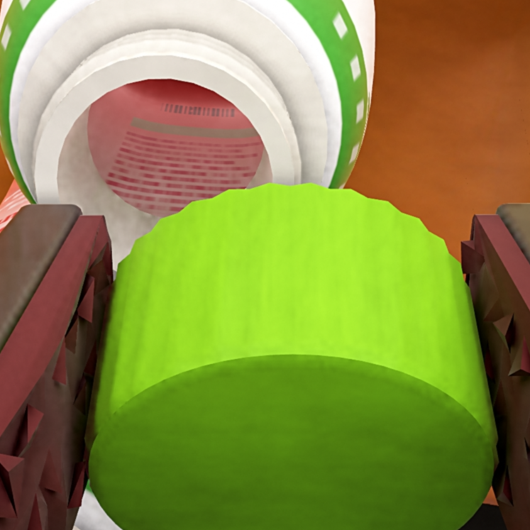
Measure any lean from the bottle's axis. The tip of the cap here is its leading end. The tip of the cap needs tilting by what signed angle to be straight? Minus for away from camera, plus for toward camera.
-20°
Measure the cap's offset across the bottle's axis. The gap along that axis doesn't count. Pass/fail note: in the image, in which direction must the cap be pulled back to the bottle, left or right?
Left
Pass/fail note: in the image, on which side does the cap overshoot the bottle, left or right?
Right
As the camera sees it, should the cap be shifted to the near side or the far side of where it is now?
the near side
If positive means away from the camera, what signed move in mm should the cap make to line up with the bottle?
-8.5 mm
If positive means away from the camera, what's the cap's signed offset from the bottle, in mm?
+8.5 mm
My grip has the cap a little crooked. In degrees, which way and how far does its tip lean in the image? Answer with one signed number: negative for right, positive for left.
-2°
